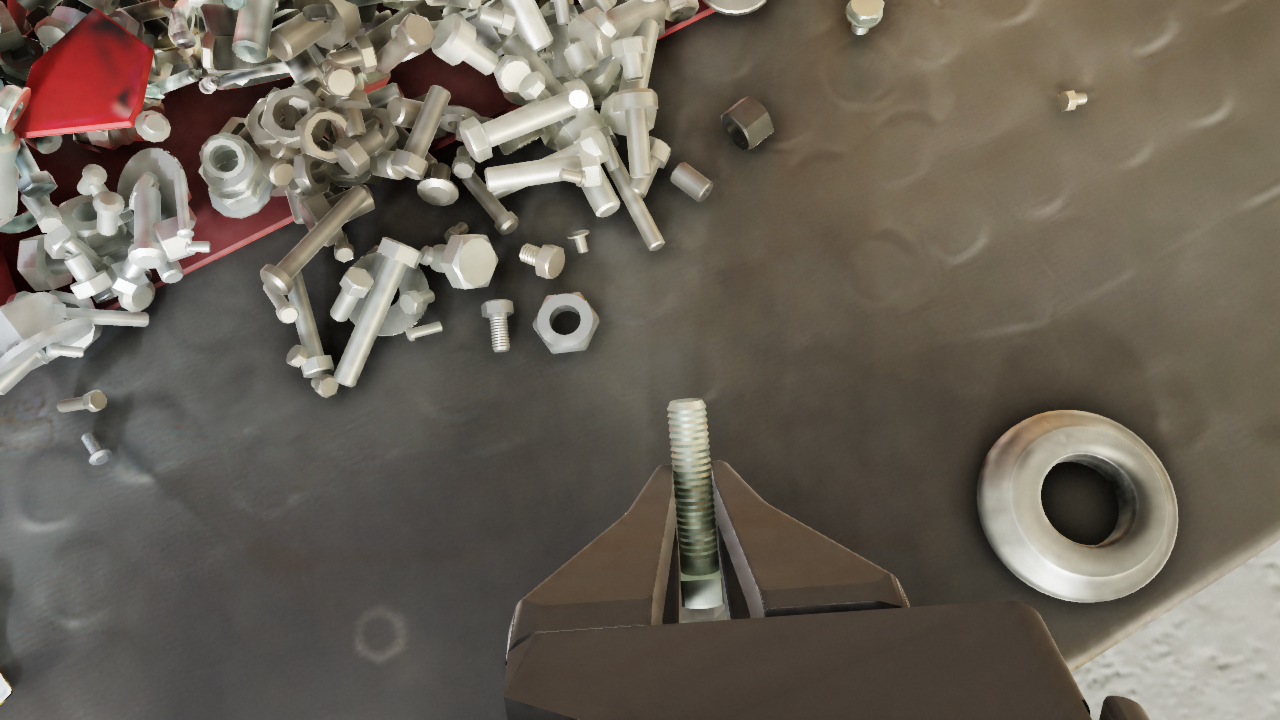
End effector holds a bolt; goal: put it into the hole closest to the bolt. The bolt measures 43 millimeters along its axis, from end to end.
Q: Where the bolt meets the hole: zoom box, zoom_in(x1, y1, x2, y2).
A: zoom_in(510, 350, 860, 700)
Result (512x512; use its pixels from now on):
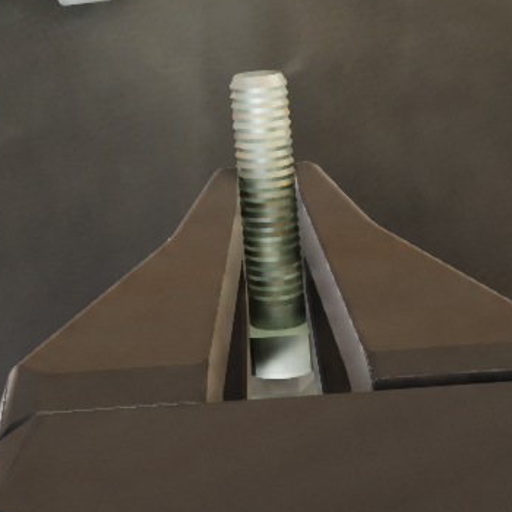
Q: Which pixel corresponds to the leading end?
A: [282, 363]
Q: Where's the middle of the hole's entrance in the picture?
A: [268, 370]
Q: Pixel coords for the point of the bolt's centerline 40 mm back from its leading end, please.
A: [259, 94]
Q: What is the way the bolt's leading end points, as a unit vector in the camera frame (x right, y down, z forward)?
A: [0.09, 0.99, 0.07]
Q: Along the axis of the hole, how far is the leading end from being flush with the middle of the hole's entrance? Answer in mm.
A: 2.8 mm
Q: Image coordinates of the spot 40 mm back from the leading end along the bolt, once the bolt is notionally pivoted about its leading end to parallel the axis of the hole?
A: [262, 102]
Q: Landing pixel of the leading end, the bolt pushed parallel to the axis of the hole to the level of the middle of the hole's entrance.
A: [283, 380]
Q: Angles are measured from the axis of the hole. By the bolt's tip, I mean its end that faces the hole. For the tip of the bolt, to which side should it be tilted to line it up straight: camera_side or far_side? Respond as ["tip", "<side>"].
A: ["tip", "far_side"]
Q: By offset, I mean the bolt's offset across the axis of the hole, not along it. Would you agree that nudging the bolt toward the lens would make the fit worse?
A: Yes
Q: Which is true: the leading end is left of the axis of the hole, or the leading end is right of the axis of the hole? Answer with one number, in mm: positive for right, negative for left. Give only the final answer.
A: +2.0
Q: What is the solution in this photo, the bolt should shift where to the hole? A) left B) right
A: A
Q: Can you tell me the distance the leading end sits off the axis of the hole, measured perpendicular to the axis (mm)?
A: 4.1 mm
